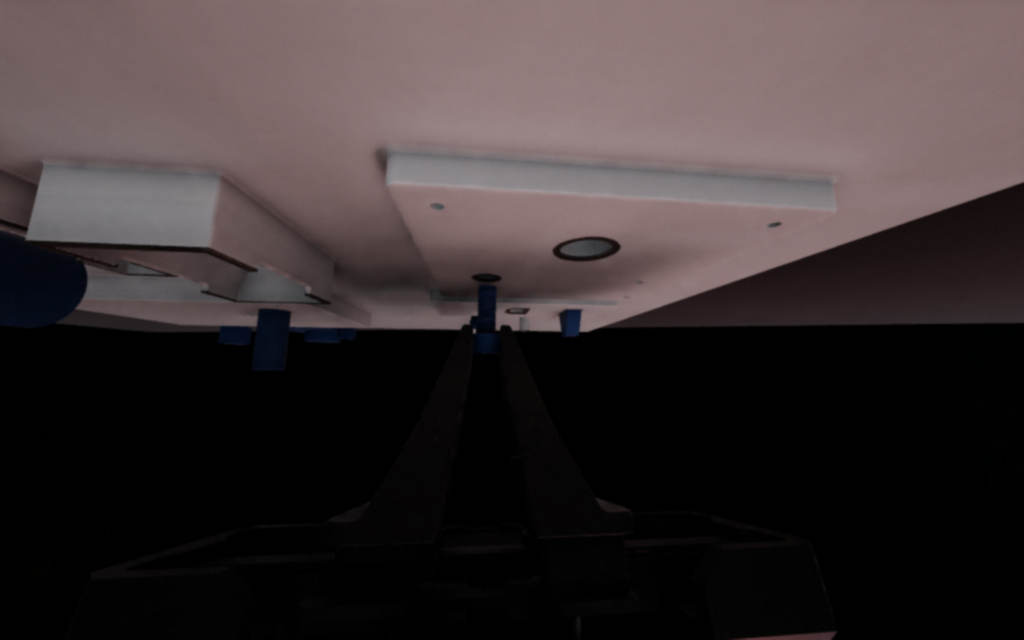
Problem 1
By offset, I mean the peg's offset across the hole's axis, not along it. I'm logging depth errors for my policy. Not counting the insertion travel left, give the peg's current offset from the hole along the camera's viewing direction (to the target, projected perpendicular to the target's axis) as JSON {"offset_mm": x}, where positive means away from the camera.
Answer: {"offset_mm": -3.1}

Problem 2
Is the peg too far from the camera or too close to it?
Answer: Too close to the camera, by 3.1 mm.

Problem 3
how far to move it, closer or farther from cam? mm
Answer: farther, 3.1 mm
